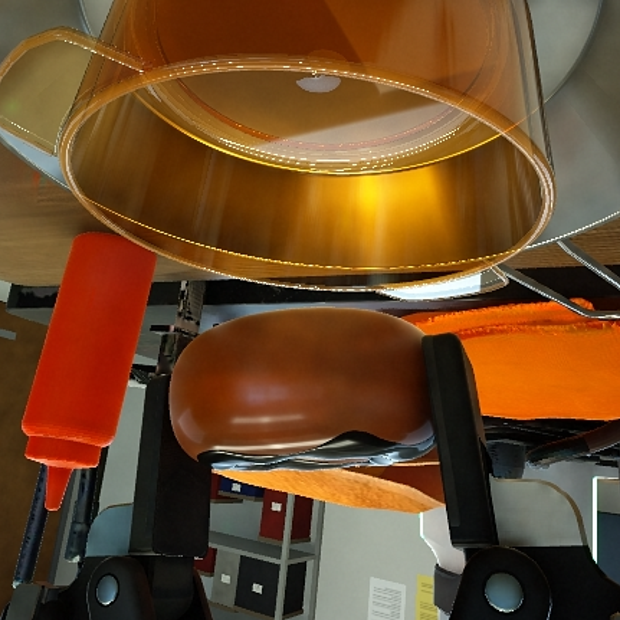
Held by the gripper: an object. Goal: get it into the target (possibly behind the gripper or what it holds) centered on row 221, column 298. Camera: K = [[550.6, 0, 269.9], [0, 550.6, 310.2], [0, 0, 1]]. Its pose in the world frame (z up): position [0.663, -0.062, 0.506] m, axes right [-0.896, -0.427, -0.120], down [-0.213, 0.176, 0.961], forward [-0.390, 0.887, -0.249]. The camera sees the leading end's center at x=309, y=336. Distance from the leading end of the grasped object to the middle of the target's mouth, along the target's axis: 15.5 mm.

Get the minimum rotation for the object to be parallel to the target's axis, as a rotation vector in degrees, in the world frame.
[-7, 5, 0]
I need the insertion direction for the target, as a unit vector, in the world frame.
[0.00, 0.00, -1.00]
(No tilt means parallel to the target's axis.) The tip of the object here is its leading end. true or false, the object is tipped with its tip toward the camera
false
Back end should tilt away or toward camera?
away
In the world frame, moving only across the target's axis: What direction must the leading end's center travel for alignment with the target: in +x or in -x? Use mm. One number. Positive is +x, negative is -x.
16.9
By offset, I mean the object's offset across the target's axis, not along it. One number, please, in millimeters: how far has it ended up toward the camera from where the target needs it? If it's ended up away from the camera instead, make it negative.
-27.6 mm
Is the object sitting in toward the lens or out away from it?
out
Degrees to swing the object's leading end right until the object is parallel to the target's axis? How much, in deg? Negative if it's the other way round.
8
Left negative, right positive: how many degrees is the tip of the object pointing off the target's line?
-8°
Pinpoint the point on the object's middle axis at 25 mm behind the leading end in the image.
x=313, y=449
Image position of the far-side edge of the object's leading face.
x=306, y=361
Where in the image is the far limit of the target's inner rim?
x=294, y=286
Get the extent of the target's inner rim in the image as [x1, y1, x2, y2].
[71, 72, 541, 289]
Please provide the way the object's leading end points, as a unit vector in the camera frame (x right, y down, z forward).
[-0.01, -0.94, 0.33]
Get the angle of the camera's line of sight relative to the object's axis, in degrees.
73°
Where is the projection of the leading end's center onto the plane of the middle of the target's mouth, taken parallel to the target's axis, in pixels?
x=316, y=271
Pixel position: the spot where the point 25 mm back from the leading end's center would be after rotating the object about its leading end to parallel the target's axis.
x=297, y=448
